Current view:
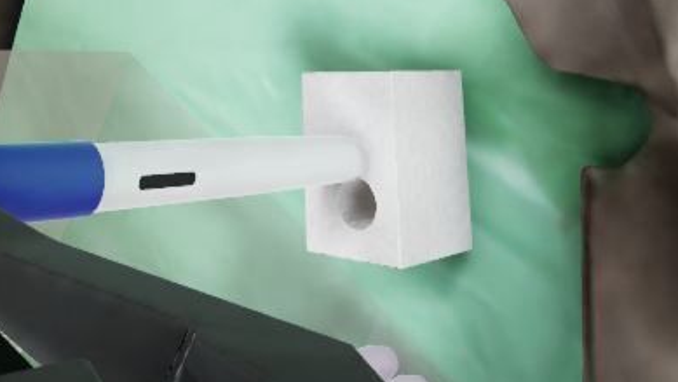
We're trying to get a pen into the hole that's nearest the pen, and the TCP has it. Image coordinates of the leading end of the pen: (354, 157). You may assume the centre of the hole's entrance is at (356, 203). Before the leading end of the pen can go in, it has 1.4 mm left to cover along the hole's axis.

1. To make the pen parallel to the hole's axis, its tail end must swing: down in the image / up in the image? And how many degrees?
1 degree down

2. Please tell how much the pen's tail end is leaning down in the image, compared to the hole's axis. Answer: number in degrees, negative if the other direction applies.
-1

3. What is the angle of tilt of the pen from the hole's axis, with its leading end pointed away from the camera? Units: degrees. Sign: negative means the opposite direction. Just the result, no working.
2

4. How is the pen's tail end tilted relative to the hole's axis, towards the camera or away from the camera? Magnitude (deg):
2 degrees towards

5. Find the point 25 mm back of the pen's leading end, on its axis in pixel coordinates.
(287, 162)

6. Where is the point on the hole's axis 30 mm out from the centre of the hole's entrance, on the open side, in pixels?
(270, 218)

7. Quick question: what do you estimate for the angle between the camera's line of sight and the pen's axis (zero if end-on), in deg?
37

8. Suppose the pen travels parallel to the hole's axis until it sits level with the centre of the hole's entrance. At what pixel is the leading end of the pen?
(358, 157)

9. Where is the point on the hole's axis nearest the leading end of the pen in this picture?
(352, 203)

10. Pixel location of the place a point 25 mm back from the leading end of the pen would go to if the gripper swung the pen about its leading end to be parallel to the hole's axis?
(284, 166)
